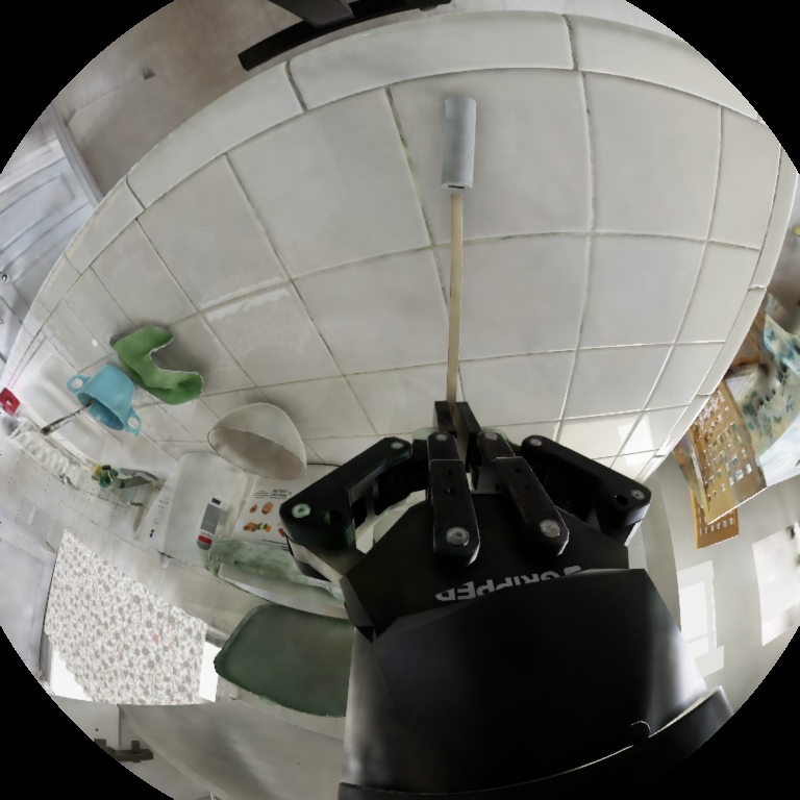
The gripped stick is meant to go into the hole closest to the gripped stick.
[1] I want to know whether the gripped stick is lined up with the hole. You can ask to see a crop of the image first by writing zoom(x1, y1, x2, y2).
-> zoom(390, 150, 500, 260)
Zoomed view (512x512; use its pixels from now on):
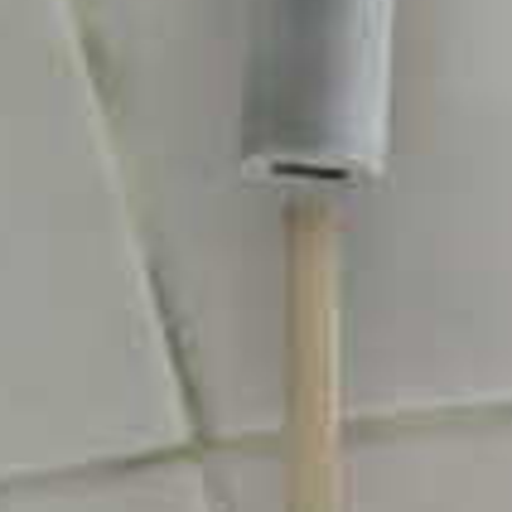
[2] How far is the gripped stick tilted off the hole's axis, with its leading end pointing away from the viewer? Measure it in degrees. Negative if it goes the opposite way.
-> 2
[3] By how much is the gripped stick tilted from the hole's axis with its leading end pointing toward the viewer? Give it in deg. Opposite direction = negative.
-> -2
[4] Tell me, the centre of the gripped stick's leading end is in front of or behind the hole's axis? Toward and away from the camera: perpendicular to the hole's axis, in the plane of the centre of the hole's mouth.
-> Behind
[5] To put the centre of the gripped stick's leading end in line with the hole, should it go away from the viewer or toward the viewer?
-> Toward
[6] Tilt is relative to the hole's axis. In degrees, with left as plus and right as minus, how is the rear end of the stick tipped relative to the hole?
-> -4°
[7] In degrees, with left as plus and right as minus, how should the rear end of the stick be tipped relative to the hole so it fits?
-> +4°
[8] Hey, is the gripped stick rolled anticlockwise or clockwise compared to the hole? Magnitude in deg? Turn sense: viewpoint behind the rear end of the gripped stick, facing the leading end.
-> Unclear from this view: probably between 39 degrees clockwise and 4 degrees anticlockwise. A closer look or another angle would help.
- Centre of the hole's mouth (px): [309, 171]
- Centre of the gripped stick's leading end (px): [308, 206]
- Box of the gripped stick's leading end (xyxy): [282, 203, 335, 210]
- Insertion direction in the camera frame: [0.07, -0.92, -0.40]
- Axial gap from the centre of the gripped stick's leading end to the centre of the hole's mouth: 0.0031 m
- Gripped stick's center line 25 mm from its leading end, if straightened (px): [291, 427]
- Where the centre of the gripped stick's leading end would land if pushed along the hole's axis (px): [310, 180]
